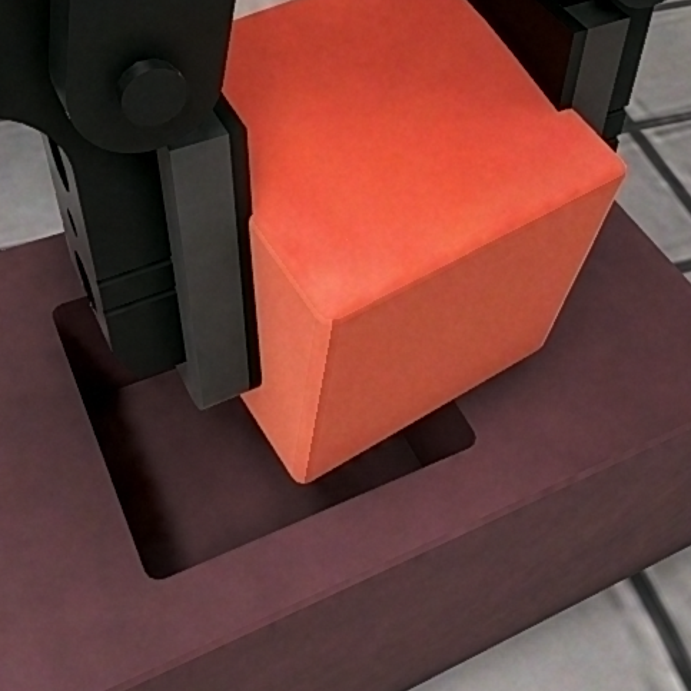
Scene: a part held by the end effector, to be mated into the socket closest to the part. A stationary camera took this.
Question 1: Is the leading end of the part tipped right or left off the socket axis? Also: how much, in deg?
4° left
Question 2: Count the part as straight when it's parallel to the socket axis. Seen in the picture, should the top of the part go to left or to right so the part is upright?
left
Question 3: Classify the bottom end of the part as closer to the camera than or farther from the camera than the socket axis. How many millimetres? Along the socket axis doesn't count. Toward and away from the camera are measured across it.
8 mm farther
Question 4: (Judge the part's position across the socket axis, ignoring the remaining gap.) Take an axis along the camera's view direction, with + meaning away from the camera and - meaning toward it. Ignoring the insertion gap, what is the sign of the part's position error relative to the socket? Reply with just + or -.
+
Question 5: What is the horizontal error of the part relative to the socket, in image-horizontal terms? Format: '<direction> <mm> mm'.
right 11 mm
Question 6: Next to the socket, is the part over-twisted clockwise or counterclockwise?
counterclockwise
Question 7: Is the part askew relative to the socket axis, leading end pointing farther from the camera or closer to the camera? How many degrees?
7° farther
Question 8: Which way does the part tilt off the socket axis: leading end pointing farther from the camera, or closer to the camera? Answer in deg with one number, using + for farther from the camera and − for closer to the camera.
+7
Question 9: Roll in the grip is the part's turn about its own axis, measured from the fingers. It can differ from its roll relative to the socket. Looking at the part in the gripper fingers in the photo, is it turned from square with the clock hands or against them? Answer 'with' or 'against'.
against
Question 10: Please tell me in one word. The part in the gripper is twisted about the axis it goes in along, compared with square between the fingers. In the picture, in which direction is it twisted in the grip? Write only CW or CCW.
CCW
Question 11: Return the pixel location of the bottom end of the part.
(345, 301)
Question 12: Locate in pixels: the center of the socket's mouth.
(256, 372)
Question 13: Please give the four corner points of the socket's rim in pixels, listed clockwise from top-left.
(48, 307), (334, 216), (481, 442), (149, 585)
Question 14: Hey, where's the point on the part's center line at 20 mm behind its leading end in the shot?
(364, 201)
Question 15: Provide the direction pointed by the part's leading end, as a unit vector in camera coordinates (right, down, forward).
[-0.13, 0.62, 0.78]
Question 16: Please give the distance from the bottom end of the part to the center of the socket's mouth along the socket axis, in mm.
4
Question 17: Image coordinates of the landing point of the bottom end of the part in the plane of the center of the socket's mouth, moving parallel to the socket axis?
(344, 320)
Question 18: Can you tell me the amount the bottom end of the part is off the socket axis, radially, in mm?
13
